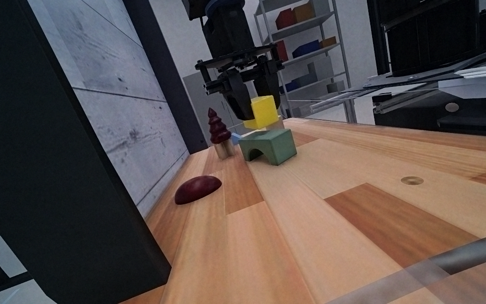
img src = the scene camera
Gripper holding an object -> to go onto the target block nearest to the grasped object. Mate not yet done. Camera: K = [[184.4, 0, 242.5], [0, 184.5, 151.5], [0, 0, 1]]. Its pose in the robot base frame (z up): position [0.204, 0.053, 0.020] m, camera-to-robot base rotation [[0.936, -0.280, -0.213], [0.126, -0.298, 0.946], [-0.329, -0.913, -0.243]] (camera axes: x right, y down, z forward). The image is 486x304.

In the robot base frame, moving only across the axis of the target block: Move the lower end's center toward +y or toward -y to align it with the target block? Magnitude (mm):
Unclear from this view: probably between 30.0 mm -y and 8.0 mm -y. I'd look again from closer, or from another side.
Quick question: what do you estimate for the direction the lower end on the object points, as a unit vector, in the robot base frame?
[-0.06, 0.12, -0.99]
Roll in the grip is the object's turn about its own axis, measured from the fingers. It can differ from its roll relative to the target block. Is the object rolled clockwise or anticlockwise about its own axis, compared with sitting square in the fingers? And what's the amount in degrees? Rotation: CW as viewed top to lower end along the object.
clockwise, 2°
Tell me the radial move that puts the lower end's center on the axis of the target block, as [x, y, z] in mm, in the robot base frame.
[-2.7, -12.6, 0.0]
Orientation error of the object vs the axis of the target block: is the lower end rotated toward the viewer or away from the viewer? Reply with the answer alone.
away
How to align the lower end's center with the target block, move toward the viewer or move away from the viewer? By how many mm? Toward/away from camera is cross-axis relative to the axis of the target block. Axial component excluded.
Can't tell exactly from this view: somewhere between 17.0 mm toward and 7.0 mm away. A closer look or another angle would help.
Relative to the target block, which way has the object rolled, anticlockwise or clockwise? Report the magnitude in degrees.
clockwise, 5°
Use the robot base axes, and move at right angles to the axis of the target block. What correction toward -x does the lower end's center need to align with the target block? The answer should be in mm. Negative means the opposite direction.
+2.7
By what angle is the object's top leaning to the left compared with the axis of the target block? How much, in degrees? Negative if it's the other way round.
-3
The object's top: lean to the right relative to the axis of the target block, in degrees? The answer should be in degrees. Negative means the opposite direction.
+3
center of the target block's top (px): (261, 134)
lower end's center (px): (261, 124)
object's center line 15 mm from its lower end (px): (258, 111)
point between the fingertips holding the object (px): (260, 114)
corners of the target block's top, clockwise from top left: (237, 139), (255, 131), (290, 127), (269, 138)
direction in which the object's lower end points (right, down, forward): [0.28, 0.89, 0.37]
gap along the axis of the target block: 8.8 mm
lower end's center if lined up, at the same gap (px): (258, 126)
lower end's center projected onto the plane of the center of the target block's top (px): (263, 131)
